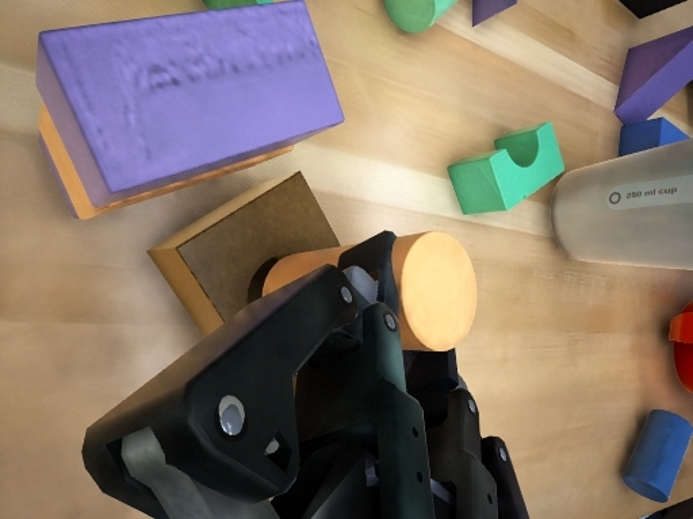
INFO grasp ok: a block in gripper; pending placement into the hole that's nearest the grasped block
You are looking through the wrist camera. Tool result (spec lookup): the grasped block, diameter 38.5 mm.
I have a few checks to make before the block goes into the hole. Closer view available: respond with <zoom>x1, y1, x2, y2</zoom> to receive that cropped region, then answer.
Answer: <zoom>190, 130, 490, 430</zoom>
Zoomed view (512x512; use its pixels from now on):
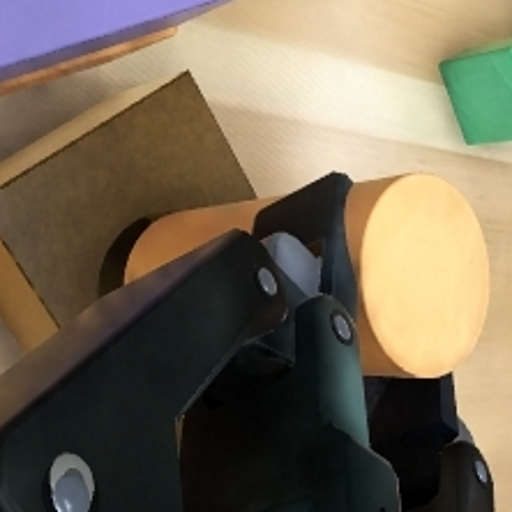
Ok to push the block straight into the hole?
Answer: No. Swing the block's rear end 5° toward the bottom of the picture and 7° to the near side, pivoting on its leading end. Then guide it straight in.
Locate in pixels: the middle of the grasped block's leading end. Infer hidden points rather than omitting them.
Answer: [188, 287]
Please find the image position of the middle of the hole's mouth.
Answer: [169, 285]
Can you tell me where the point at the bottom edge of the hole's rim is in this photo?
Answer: [160, 362]
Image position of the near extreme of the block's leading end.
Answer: [122, 278]
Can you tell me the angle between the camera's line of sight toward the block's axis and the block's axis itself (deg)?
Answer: 36°
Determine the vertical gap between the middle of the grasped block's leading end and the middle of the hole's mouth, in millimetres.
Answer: 9.3 mm
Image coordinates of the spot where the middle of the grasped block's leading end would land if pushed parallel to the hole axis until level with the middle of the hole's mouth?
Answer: [170, 285]
